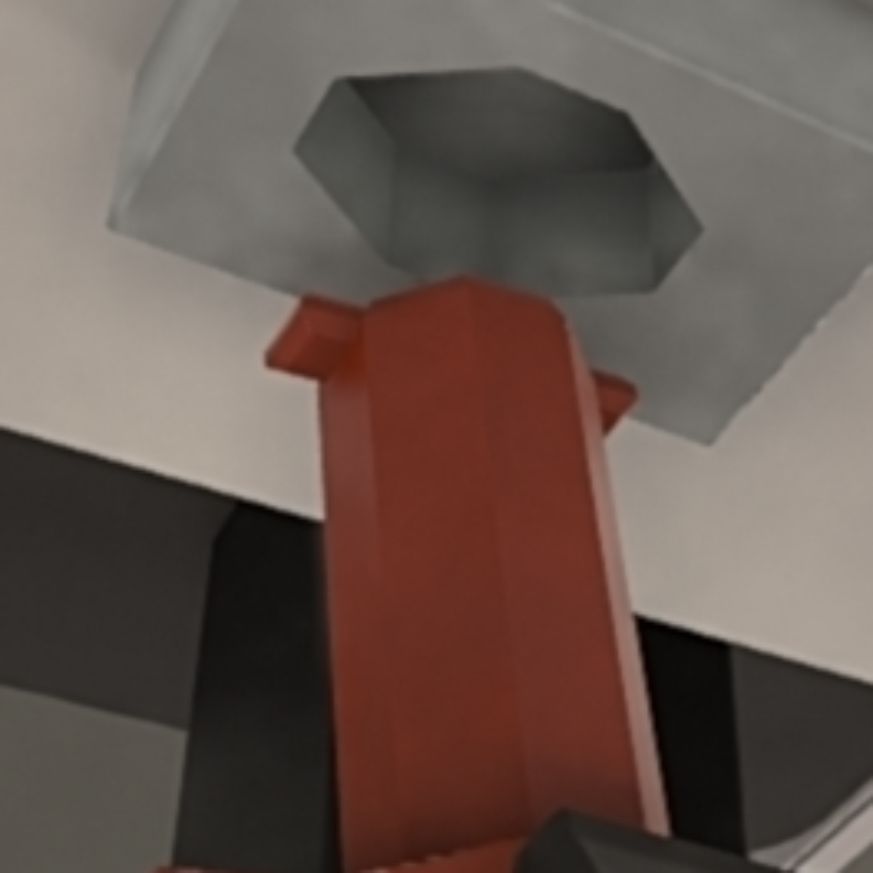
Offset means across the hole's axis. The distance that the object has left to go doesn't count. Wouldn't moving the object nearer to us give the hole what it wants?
Yes
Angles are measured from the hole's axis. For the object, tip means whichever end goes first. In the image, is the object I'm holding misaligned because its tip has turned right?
No
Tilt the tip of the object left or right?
Right
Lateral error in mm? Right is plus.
-4 mm
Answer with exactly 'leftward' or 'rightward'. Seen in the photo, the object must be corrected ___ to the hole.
rightward
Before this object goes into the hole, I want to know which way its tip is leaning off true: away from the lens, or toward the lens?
Toward the lens
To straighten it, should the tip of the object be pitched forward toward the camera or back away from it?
The tip should be pitched back away from the camera.
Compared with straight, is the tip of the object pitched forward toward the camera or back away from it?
The tip is pitched forward toward the camera.
